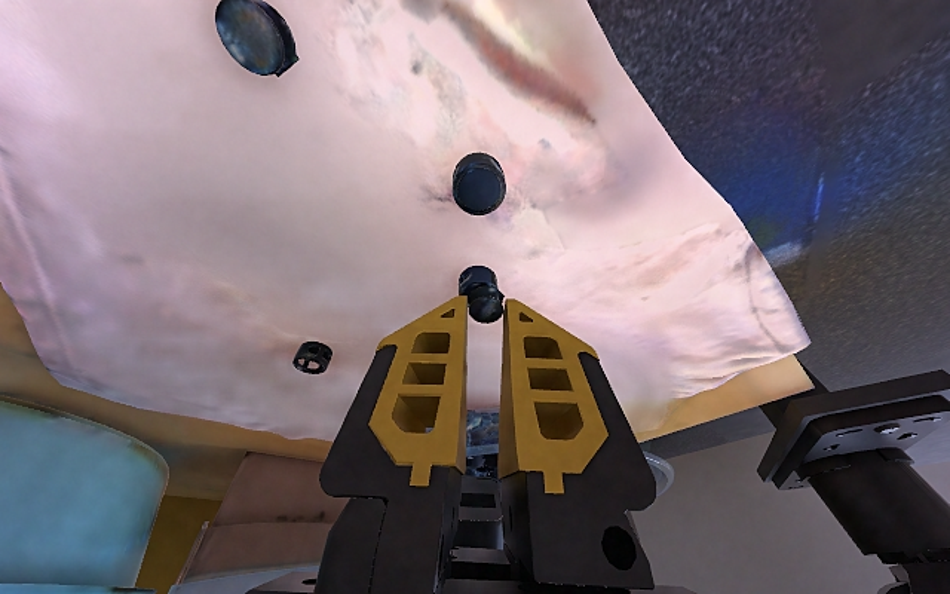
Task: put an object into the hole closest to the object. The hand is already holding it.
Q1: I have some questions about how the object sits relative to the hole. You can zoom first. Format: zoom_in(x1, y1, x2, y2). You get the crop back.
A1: zoom_in(410, 220, 560, 370)
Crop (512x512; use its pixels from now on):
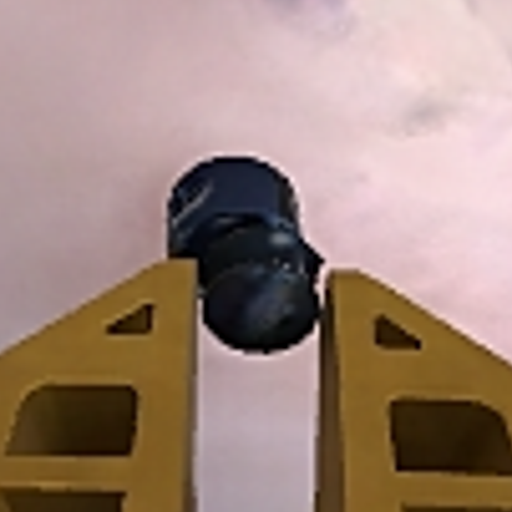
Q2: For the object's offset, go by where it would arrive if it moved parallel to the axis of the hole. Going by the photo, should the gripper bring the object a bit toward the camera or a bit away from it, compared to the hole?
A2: A bit away from the camera, 1 mm.
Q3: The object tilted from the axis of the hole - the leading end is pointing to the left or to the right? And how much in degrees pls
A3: 3 degrees right
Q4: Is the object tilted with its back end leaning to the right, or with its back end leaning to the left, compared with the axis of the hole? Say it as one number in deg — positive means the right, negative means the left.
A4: -3
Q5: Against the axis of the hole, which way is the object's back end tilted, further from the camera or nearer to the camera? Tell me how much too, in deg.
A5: 3 degrees nearer
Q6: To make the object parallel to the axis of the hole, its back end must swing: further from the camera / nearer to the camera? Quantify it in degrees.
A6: 3 degrees further
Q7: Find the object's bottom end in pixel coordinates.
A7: (261, 268)
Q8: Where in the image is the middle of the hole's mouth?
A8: (235, 260)
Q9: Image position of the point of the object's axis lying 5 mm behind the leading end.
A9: (261, 298)
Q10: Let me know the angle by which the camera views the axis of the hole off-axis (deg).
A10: 44
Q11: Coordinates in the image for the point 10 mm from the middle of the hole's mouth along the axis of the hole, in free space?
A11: (238, 322)
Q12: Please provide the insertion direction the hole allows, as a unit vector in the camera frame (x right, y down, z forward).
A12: [-0.03, -0.69, 0.72]
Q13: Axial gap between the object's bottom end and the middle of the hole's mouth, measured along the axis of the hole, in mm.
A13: 3 mm
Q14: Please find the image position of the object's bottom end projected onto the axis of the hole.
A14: (236, 279)
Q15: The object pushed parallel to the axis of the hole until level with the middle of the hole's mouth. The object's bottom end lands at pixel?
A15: (259, 250)
